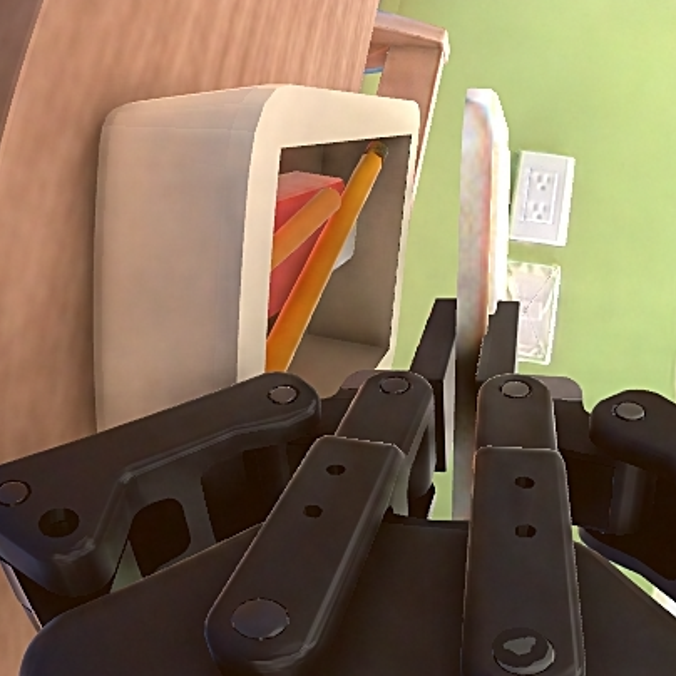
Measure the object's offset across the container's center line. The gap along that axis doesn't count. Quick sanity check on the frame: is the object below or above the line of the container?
Above

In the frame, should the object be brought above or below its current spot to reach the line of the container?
Below

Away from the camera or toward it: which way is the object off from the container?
away

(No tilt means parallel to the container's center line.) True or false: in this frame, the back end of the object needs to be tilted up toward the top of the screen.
False
